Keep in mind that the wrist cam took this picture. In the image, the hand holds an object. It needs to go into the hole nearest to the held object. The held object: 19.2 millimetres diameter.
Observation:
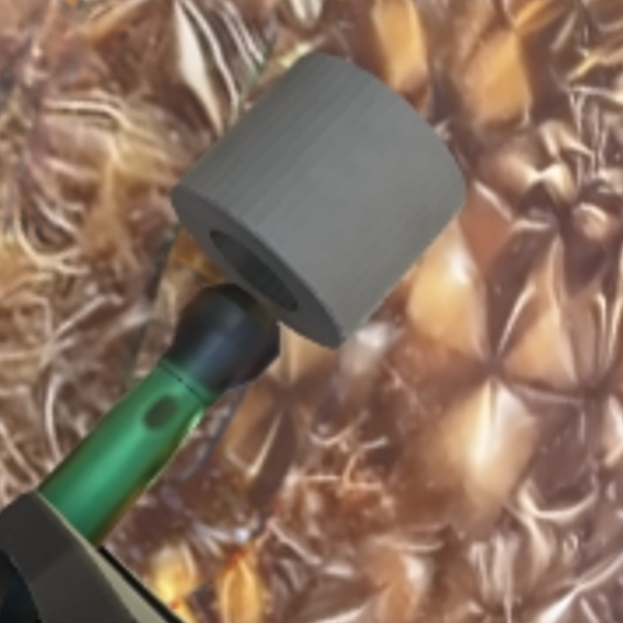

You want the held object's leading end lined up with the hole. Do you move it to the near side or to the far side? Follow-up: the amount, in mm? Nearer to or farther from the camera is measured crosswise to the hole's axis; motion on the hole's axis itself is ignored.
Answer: Hard to tell from this view: somewhere between 8 mm to the near side and 5 mm to the far side. I'd look again from closer, or from another side.

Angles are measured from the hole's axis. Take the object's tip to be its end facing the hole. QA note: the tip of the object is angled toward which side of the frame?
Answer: Left

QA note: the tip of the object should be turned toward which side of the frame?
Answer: Right

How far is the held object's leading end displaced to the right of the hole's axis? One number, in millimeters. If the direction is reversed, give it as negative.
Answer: 4
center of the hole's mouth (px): (253, 271)
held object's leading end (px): (252, 306)
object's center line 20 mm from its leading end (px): (181, 388)
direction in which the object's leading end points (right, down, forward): [0.64, -0.71, 0.28]
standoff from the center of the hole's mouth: 6 mm
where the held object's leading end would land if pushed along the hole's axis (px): (273, 283)
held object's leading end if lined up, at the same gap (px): (233, 292)
